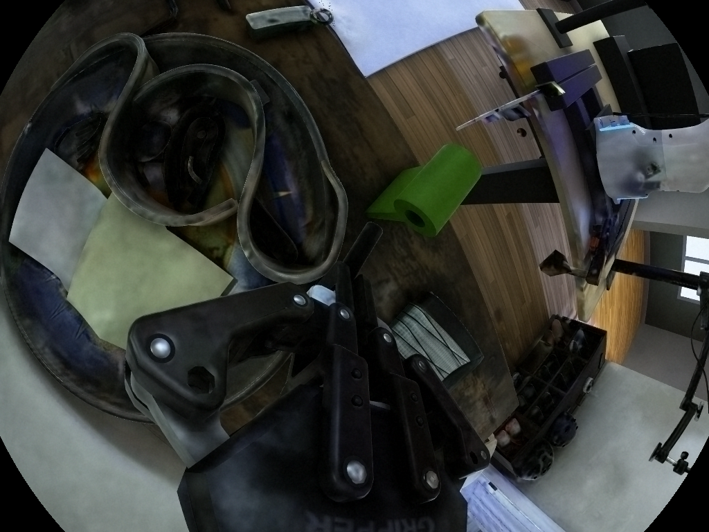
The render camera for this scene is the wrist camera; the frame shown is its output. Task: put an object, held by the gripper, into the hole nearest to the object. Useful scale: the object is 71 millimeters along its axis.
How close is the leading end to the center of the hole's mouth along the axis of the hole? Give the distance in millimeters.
19.5 mm

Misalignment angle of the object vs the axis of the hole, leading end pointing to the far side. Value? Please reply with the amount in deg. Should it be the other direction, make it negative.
-2

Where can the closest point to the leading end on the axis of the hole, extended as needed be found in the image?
[393, 243]

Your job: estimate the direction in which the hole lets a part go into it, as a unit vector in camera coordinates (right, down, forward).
[0.65, -0.75, 0.10]

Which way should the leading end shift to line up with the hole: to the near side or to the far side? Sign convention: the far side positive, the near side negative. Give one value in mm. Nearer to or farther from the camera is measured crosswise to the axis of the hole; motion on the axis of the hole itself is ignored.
4.5

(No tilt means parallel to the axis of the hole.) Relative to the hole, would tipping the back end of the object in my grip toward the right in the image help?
No

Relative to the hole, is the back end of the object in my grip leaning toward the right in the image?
Yes

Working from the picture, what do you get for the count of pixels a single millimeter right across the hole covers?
1.7

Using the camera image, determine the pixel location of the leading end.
[376, 225]

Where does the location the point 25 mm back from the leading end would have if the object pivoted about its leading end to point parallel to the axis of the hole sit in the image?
[345, 260]

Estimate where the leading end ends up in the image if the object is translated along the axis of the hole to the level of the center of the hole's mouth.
[398, 200]

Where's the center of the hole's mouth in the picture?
[414, 218]

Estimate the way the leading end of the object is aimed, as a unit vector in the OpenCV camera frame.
[0.53, -0.85, 0.07]

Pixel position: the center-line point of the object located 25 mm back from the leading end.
[351, 264]
